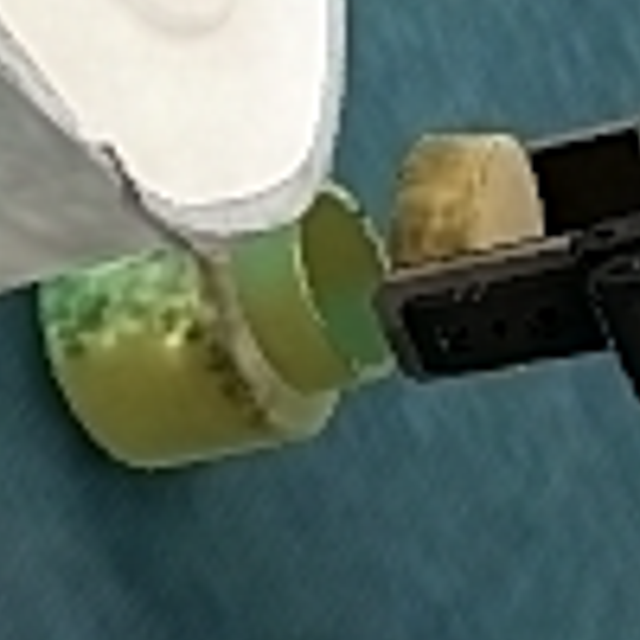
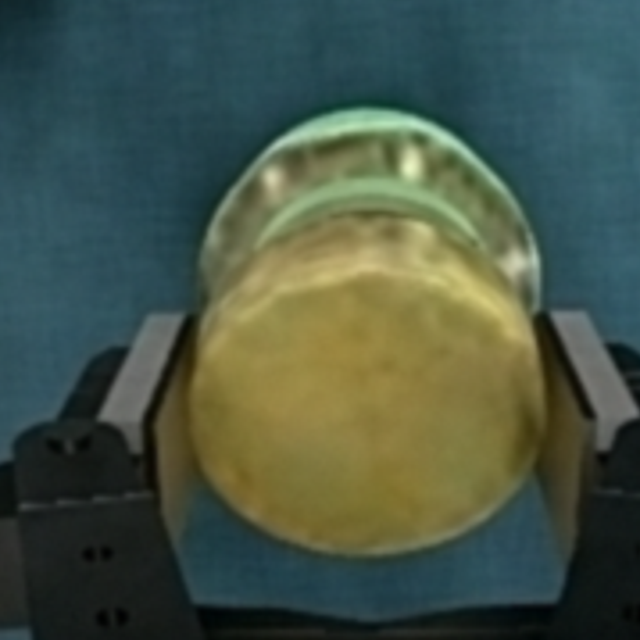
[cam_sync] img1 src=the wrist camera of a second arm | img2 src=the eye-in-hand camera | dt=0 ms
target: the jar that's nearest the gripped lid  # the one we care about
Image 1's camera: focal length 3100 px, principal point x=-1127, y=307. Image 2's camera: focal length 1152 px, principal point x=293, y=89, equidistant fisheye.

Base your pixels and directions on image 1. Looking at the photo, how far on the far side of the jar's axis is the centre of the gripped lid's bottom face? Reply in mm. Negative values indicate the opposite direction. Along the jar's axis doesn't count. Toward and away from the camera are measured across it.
-0.6

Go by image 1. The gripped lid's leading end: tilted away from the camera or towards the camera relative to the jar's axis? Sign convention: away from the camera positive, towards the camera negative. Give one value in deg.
-5

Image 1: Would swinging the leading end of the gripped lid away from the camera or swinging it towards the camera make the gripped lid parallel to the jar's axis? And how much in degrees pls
Away, 5°

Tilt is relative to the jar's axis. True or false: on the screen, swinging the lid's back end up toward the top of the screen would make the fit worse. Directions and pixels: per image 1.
False

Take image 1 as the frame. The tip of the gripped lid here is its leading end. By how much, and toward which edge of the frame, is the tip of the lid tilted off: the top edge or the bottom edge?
14° toward the top edge
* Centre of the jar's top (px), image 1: x=347, y=279
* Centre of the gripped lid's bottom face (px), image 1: x=430, y=256
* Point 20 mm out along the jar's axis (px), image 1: x=446, y=252
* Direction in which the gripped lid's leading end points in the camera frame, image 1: [-0.73, 0.03, 0.68]
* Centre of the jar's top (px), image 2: x=369, y=327
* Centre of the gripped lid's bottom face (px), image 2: x=366, y=363
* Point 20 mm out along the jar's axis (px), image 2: x=370, y=371
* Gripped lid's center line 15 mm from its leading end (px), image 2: x=366, y=429
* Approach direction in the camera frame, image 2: [0.06, -0.10, 0.99]
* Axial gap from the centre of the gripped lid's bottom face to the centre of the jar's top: 17.0 mm
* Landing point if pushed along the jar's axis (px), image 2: x=366, y=326
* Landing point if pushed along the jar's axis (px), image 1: x=346, y=279

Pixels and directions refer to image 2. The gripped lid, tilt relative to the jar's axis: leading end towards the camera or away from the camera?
Towards
